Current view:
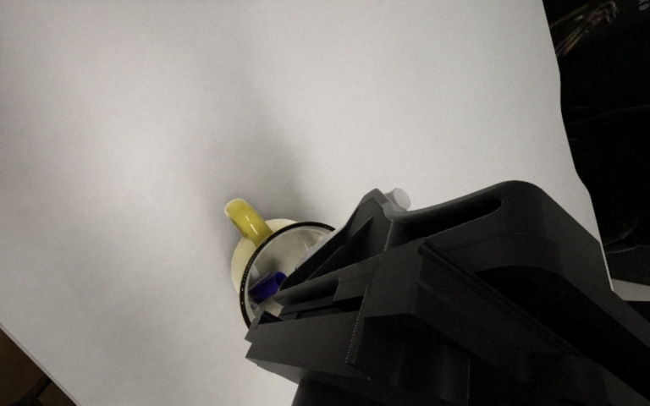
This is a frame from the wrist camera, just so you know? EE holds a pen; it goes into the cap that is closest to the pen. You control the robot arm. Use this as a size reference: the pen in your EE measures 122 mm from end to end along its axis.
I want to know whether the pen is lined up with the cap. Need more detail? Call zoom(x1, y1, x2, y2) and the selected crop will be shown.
zoom(240, 230, 340, 330)
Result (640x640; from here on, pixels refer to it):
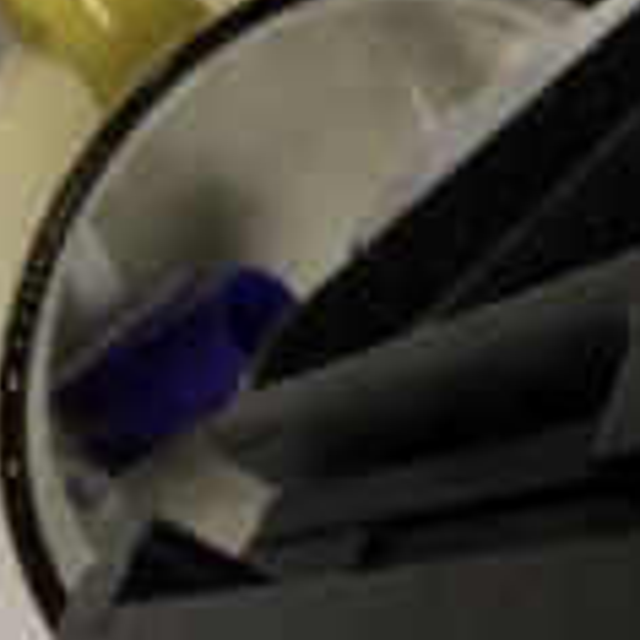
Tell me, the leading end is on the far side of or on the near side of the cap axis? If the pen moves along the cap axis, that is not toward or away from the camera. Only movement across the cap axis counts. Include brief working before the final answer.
Leading end at (354,256), cap at (262,320)
Gap along the axis ≈ 22.8 mm
Pushed straight in, it lands at (250,328)
Its miss has a component of 15.1 px to the near side
Scale that way ≈ 5.51 px/mm
Offset = 15.1 / 5.51 = 2.7 mm
Final answer: Near side
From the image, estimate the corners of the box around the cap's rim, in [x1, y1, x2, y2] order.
[222, 274, 301, 366]
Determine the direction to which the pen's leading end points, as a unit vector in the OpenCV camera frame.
[-0.53, 0.48, 0.70]
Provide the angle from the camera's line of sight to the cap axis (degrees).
44°
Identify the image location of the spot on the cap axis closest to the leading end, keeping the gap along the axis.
(366,248)
